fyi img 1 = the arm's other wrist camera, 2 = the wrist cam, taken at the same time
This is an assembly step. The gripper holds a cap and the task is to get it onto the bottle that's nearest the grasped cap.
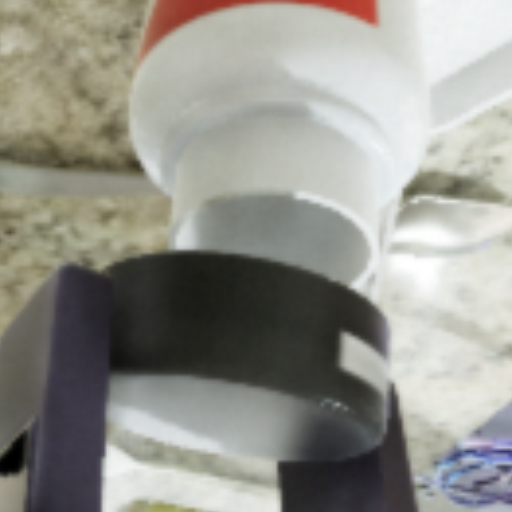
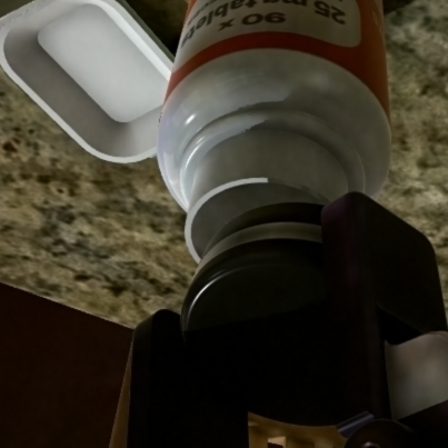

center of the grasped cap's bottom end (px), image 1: [237, 312]
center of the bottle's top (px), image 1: [272, 252]
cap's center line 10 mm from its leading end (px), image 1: [227, 387]
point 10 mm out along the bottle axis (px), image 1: [270, 312]
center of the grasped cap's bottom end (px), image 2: [309, 290]
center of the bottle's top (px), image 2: [266, 238]
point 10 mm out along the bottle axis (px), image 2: [263, 278]
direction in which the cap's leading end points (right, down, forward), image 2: [0.17, -0.53, 0.83]
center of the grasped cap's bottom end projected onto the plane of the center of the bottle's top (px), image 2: [311, 230]
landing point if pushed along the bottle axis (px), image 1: [243, 220]

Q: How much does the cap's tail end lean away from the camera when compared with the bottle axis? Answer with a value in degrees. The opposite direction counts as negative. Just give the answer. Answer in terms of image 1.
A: 9

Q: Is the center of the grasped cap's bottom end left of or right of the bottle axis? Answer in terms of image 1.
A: left

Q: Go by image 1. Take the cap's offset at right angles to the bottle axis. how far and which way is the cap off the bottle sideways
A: 4.5 mm left

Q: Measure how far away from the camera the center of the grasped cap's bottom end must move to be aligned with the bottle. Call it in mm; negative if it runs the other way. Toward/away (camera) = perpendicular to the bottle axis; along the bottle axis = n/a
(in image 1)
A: 7.8

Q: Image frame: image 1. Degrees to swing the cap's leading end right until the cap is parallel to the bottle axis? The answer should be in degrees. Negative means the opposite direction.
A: -4

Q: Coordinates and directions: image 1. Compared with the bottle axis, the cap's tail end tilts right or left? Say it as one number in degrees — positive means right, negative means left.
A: -4
